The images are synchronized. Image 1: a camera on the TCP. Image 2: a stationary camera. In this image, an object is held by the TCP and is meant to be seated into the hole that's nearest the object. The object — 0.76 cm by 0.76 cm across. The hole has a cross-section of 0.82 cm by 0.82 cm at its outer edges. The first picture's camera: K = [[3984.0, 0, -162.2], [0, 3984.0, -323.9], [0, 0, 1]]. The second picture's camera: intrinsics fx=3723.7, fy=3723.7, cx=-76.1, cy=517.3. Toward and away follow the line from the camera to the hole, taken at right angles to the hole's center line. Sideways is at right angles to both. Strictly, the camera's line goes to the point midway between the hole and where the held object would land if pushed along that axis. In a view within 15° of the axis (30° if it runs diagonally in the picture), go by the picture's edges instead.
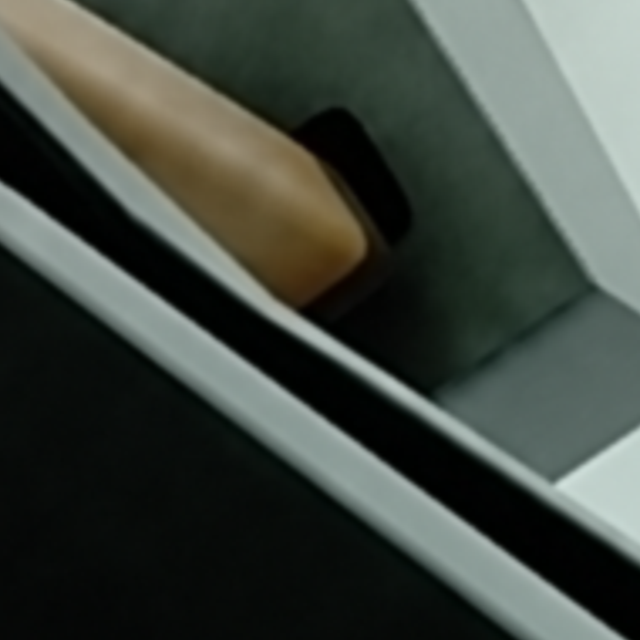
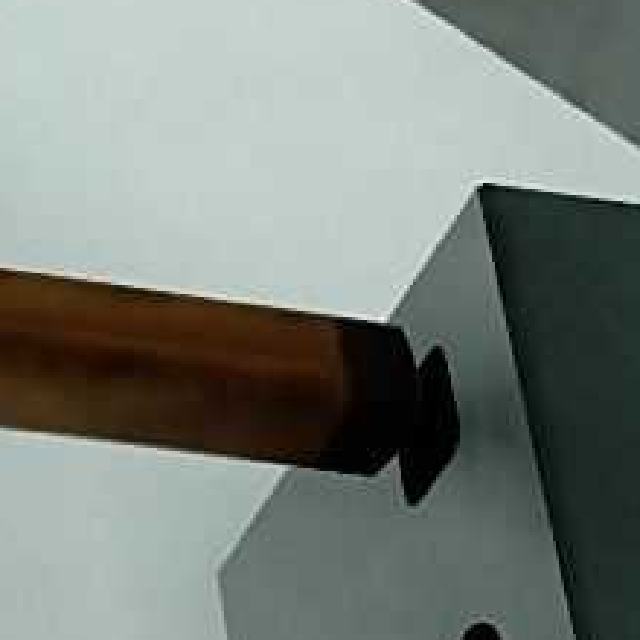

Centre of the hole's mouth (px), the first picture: [318, 203]
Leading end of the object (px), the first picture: [311, 256]
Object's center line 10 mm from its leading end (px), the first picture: [244, 218]
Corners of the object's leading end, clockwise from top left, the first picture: [215, 241], [331, 154], [410, 271], [292, 359]
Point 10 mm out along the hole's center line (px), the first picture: [249, 162]
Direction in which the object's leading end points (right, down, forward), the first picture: [0.43, 0.31, 0.85]
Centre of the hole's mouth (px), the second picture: [424, 426]
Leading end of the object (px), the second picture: [398, 402]
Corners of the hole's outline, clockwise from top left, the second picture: [440, 334], [463, 443], [409, 517], [388, 409]
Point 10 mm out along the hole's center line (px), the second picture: [276, 409]
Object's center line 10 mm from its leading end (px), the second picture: [248, 382]
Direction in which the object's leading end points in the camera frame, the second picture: [0.94, 0.11, 0.31]
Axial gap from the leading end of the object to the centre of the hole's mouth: 3 mm
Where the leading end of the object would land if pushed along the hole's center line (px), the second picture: [450, 408]
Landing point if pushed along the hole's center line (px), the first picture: [335, 269]
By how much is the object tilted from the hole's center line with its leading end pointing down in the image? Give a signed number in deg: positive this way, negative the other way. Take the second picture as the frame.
1
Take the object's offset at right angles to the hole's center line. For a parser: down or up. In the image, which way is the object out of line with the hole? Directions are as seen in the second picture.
up
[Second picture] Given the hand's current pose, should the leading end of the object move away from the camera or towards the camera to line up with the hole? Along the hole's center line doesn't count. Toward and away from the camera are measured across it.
Away
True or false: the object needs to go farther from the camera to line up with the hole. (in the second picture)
True
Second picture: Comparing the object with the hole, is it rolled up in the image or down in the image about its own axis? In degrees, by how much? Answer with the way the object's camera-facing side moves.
2 degrees up
